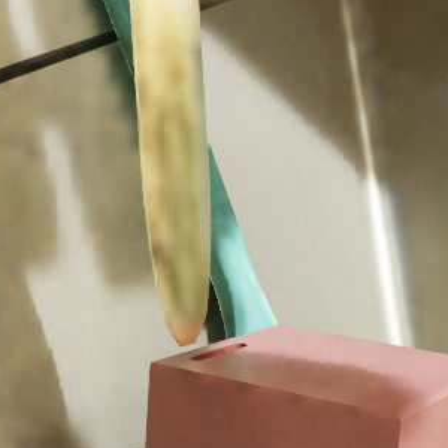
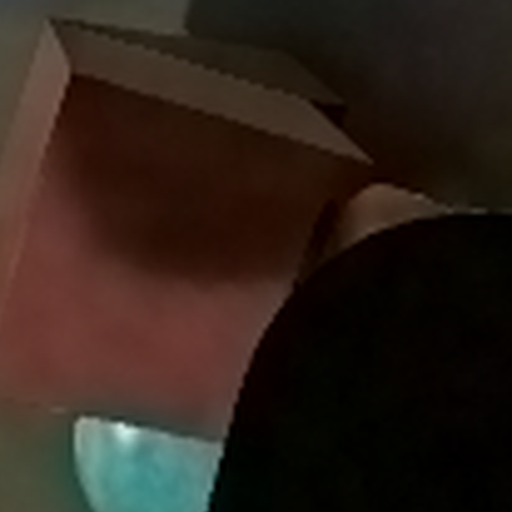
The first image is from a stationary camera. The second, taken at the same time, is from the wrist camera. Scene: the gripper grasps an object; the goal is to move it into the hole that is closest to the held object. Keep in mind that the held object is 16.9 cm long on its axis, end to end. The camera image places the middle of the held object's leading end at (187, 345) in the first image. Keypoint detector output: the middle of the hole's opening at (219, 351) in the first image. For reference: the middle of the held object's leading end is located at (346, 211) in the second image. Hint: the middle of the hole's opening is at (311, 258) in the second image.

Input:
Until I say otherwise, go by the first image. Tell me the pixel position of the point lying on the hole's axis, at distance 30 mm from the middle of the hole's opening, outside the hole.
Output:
(232, 160)

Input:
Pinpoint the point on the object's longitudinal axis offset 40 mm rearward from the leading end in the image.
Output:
(173, 80)

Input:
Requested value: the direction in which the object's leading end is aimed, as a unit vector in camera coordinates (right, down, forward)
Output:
[0.05, 1.00, 0.05]

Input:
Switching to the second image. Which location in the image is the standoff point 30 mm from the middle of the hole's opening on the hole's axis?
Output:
(390, 357)

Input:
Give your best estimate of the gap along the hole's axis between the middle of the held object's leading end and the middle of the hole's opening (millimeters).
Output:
2 mm

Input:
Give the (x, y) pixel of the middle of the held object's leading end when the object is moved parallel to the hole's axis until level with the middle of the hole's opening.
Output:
(341, 206)

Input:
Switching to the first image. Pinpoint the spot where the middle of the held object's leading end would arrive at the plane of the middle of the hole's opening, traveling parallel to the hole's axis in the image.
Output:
(186, 357)

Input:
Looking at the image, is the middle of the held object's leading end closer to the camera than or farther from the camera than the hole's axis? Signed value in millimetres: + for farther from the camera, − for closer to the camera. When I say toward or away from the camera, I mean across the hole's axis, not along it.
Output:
-6

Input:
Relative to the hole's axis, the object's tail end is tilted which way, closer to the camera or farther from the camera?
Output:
Farther

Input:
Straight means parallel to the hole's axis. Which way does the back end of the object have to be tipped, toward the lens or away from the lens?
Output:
Toward the lens

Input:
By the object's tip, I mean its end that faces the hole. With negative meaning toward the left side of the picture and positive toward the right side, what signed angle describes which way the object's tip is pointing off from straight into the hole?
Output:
+7°

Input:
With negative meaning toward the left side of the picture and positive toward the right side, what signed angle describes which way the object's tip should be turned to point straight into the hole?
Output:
-7°

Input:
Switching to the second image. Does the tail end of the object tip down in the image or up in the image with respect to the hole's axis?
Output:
Down

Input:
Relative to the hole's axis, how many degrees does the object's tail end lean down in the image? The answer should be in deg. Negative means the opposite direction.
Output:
+7
